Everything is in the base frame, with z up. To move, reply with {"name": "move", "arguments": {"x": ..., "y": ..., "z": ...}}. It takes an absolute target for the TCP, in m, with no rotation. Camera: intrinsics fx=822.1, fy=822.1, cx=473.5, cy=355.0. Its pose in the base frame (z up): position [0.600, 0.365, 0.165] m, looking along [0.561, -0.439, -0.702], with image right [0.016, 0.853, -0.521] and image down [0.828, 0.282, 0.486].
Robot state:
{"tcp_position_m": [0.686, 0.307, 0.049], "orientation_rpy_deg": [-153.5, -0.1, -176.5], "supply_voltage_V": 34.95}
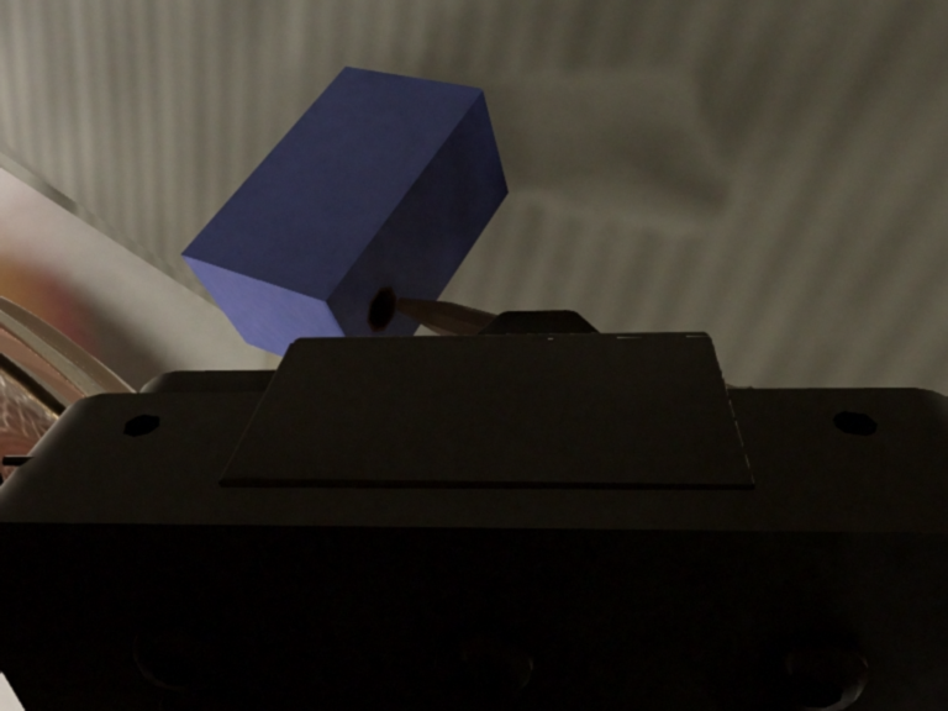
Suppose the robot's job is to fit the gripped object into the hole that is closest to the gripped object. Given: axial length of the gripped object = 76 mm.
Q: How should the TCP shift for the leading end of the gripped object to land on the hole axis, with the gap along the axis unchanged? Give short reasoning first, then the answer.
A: Now at [0.686, 0.307, 0.049]
Move by [0.001, 0.000, 0.003]
x: 0.686 + 0.001 = 0.687
y: 0.307 + 0.000 = 0.307
z: 0.049 + 0.003 = 0.052
So: {"name": "move", "arguments": {"x": 0.687, "y": 0.307, "z": 0.052}}
